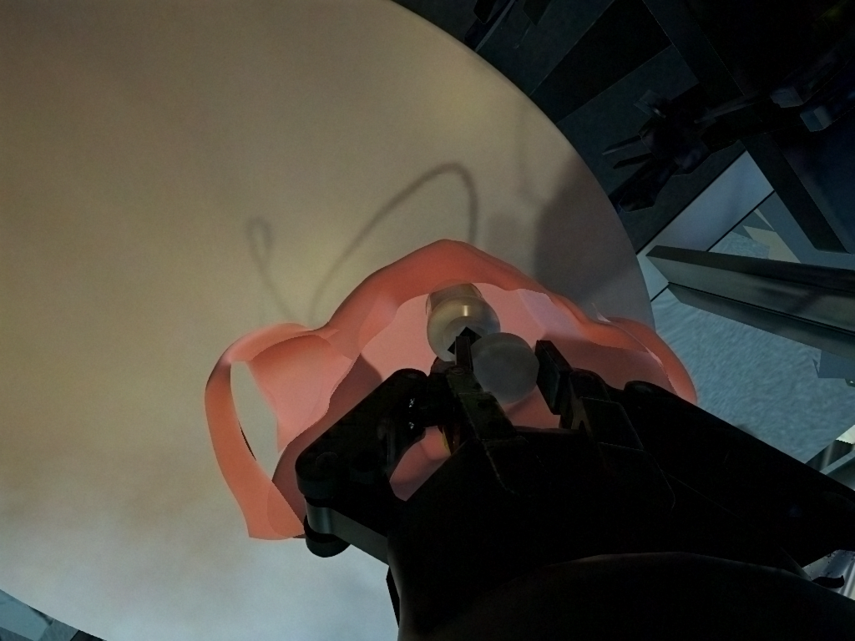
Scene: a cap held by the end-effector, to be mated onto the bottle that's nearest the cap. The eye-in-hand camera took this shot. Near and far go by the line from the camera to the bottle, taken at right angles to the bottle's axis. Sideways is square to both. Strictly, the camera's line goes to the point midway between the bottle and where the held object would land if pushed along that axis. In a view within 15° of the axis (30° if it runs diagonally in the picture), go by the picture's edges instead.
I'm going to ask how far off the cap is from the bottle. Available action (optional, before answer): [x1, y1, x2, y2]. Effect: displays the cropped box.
[410, 260, 570, 420]
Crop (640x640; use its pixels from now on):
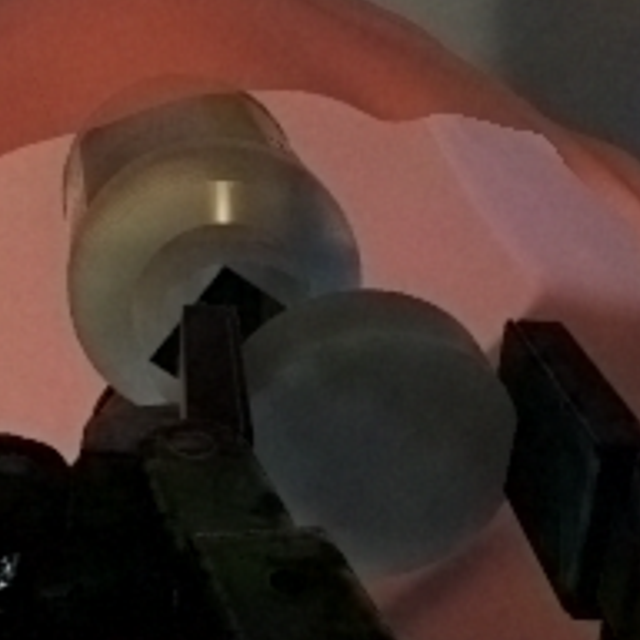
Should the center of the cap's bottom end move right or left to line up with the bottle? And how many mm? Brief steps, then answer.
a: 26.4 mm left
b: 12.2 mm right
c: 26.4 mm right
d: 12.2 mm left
Leading end at (352, 412), bottle at (235, 346)
Gap along the axis ≈ 34.4 mm
Pushed straight on, it lands at (302, 315)
Its miss has a component of 73.5 px right
Scale that way ≈ 6.02 px/mm
Offset = 73.5 / 6.02 = 12.2 mm
=> d
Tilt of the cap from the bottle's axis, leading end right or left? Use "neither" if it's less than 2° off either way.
Right
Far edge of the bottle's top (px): (268, 421)
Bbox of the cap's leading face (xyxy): [213, 289, 492, 524]
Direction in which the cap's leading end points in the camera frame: [0.00, -0.43, 0.90]
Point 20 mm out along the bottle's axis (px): (255, 402)
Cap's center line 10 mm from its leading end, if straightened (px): (370, 448)
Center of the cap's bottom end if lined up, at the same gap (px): (272, 449)
